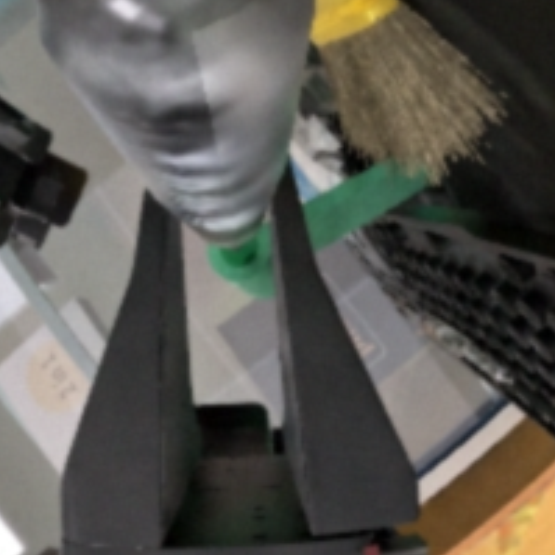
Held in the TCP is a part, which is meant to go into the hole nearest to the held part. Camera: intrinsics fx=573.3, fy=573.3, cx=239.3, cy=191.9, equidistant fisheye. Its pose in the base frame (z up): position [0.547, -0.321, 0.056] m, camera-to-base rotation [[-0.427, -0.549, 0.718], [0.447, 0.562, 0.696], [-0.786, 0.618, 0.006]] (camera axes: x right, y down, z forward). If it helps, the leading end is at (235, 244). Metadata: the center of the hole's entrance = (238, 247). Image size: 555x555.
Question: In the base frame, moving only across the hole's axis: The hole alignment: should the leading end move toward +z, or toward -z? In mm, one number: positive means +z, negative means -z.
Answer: 0.0
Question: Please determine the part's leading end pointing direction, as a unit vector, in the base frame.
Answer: [0.55, 0.82, 0.13]
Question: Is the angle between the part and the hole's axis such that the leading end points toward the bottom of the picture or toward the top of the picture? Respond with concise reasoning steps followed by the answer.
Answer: Leading end at (235, 244)
50 mm back along its center line: (227, 211)
If it were straight, that would be at (178, 192)
The difference has a component of 21.5 px toward the bottom of the picture
At about 3.91 px/mm, that's 21.5 / 3.91 = 5.5 mm
Its back end leans asin(5.5 / 50) = 6° that way, so its leading end points toward the top of the picture
Answer: up
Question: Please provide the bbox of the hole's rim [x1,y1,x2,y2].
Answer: [220, 228, 258, 267]
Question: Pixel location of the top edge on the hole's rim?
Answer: (239, 228)
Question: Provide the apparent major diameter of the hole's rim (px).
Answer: 40
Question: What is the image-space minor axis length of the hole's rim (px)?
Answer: 37
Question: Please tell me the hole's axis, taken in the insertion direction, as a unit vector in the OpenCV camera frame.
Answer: [0.27, 0.34, 0.90]
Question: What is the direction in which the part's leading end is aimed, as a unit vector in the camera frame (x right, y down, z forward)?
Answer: [0.03, 0.25, 0.97]
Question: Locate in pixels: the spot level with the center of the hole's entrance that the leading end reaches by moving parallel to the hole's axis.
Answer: (239, 248)
